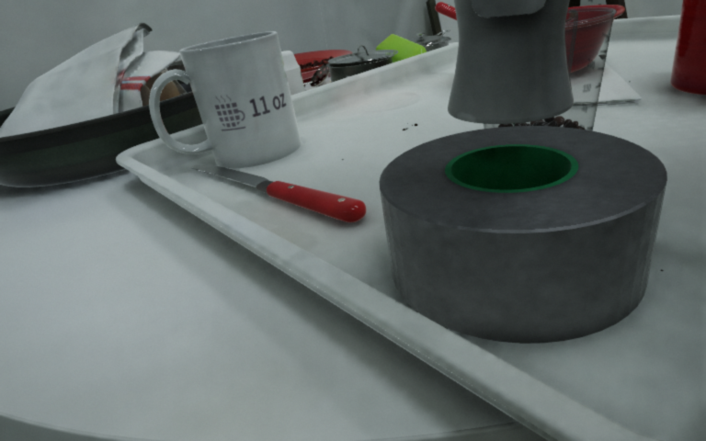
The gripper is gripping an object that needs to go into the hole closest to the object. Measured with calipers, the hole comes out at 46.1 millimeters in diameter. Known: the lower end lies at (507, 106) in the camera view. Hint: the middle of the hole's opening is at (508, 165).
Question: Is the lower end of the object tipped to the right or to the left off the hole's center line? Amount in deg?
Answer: Left, 1.2°
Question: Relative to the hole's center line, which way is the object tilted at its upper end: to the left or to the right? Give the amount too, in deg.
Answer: Right, 1.2°
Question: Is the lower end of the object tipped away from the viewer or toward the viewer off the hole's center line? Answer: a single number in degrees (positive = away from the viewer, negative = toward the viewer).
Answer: 0.3
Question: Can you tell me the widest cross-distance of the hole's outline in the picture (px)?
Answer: 120 px
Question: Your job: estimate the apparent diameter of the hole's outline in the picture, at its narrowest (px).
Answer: 43 px
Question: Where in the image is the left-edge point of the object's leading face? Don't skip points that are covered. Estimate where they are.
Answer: (448, 109)
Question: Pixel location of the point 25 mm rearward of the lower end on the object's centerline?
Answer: (509, 36)
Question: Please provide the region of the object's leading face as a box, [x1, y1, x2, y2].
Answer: [447, 91, 573, 124]
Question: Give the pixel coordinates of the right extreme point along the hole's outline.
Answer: (571, 163)
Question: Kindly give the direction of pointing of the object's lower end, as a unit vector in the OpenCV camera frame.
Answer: [0.14, 0.87, 0.47]
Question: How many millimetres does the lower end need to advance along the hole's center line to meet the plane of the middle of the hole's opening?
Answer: 25 mm
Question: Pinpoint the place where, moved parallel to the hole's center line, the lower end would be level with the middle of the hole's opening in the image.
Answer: (507, 166)
